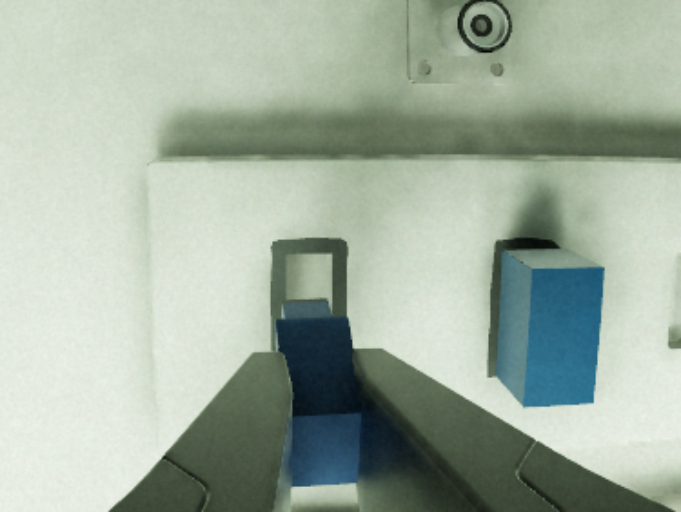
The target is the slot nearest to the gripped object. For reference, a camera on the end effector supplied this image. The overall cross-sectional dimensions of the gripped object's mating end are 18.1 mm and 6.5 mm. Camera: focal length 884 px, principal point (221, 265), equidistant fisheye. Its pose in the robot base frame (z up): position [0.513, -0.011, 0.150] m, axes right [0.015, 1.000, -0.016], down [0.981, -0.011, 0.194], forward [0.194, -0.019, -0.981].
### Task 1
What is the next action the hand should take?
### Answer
Tilt the gripped object's back end 8 deg toward the viewer, pivoting on its leading end. Shift the gripped object 2.4 mm to the right and 2.3 mm toward the viewer. Then push it straight in.

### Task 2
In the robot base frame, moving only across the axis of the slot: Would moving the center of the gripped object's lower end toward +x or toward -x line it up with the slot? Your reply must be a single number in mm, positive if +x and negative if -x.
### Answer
-2.9

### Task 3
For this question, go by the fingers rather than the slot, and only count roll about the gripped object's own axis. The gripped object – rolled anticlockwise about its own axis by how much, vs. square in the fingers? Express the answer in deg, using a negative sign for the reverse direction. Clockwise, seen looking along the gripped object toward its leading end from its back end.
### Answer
+1

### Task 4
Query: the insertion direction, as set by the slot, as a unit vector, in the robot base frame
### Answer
[0.00, 0.00, -1.00]

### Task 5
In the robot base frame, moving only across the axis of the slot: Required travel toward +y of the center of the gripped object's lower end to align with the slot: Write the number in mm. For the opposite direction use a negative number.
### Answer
+1.7

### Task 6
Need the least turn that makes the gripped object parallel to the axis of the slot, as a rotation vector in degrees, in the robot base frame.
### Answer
[1, -8, 0]

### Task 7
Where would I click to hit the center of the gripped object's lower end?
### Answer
(305, 358)

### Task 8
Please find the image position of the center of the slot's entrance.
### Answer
(309, 313)

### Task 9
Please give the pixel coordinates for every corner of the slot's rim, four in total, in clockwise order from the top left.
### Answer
(285, 253), (333, 252), (331, 370), (285, 371)

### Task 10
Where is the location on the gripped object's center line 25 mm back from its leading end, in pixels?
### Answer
(323, 447)

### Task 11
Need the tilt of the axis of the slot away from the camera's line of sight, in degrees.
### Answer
15 deg

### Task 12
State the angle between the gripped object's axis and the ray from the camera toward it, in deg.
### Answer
26 deg

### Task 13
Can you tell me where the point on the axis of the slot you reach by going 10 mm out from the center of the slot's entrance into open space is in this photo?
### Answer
(314, 329)

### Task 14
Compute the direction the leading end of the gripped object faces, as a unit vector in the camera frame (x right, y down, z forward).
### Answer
[0.00, -0.33, 0.95]

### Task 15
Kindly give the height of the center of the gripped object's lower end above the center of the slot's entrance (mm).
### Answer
14.6 mm

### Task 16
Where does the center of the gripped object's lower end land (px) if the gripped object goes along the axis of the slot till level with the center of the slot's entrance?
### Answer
(298, 331)

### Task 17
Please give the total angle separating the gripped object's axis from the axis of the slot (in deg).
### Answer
8 deg
